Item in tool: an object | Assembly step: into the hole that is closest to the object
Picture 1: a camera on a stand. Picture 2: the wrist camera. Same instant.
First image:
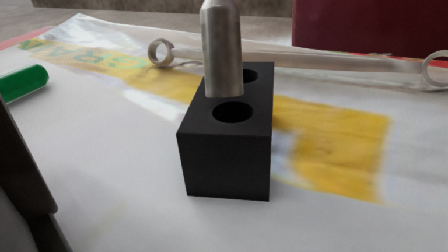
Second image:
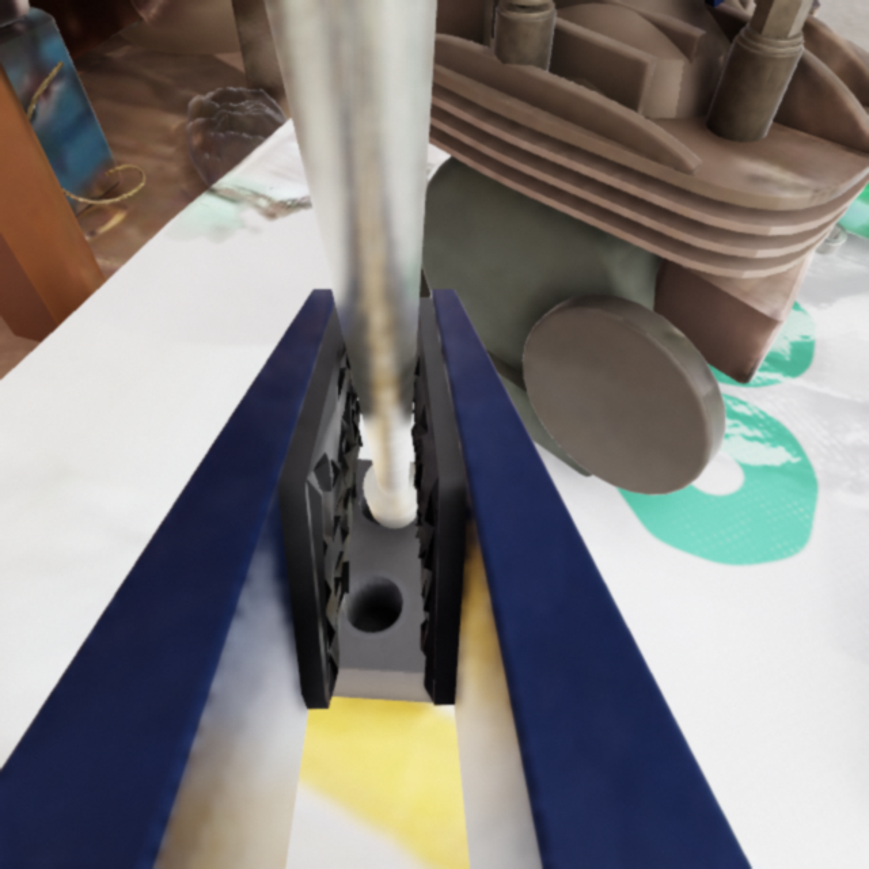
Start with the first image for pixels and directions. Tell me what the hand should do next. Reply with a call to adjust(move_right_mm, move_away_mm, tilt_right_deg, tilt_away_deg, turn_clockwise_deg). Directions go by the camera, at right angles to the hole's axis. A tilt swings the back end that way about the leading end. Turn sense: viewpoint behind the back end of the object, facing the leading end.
adjust(3.2, -4.6, -1, -22, 0)
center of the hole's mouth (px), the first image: [232, 111]
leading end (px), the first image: [224, 95]
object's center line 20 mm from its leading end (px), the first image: [222, 49]
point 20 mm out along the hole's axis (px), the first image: [230, 69]
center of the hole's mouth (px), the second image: [385, 501]
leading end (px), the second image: [395, 503]
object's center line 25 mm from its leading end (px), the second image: [393, 492]
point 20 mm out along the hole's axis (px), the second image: [382, 470]
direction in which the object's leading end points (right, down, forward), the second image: [-0.04, 0.25, 0.97]
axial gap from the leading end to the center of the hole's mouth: 6 mm
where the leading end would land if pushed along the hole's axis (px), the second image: [395, 511]
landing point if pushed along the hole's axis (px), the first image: [225, 106]
